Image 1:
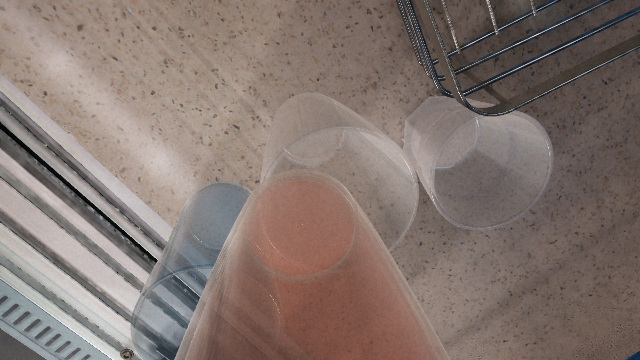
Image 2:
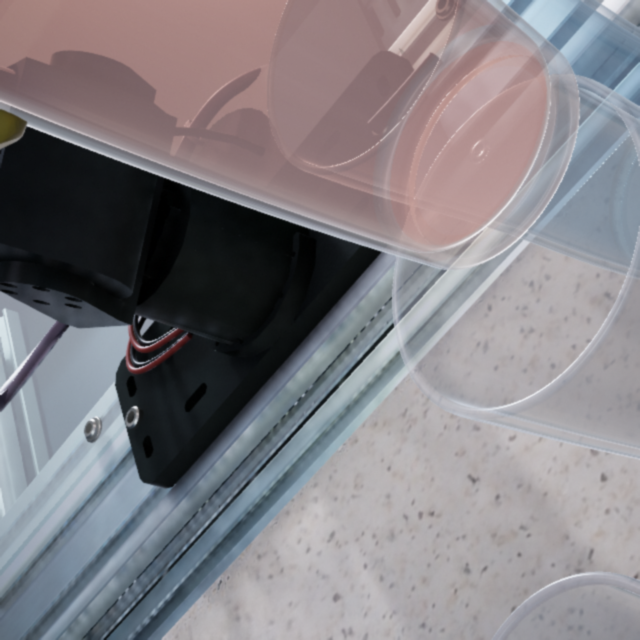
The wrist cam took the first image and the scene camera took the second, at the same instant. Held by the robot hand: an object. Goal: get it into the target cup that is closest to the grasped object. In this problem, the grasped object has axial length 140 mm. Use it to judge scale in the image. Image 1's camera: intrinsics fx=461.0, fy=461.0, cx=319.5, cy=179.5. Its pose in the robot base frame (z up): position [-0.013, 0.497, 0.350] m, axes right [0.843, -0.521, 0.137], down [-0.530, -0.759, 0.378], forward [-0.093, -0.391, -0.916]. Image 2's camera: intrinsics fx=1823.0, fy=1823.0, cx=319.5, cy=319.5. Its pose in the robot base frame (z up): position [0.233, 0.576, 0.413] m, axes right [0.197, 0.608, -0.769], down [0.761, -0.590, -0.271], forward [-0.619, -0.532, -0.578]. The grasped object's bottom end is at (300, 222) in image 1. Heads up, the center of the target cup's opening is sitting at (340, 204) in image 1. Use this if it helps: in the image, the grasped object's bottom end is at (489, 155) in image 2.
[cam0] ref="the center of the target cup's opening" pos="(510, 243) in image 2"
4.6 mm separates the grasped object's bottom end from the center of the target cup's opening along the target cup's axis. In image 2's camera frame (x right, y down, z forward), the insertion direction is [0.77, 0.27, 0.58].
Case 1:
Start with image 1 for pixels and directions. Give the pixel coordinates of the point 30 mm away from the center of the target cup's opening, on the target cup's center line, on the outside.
(352, 233)

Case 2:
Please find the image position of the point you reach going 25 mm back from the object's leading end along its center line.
(302, 248)

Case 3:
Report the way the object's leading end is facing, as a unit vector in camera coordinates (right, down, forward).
[-0.07, -0.38, 0.92]

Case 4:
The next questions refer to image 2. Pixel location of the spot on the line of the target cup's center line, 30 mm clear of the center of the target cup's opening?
(414, 203)

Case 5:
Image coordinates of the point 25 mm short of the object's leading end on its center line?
(412, 113)

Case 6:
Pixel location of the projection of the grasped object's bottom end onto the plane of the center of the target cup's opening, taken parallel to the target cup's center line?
(503, 162)

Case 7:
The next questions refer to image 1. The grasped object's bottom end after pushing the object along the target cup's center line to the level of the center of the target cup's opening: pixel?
(299, 218)

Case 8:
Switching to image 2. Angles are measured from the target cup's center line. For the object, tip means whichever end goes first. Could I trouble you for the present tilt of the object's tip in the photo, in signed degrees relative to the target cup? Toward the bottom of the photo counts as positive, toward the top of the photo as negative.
+3.8°

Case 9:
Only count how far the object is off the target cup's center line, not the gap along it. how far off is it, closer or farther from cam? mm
farther, 14.5 mm

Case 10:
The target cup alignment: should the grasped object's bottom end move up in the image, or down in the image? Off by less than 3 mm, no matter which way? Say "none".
down

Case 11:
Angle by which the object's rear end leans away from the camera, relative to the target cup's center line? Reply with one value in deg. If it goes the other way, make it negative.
1.5

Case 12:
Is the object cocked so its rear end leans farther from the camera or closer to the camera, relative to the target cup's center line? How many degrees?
1.5° farther

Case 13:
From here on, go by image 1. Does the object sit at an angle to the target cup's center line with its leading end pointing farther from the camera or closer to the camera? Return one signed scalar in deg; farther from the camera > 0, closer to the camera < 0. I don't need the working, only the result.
1.4
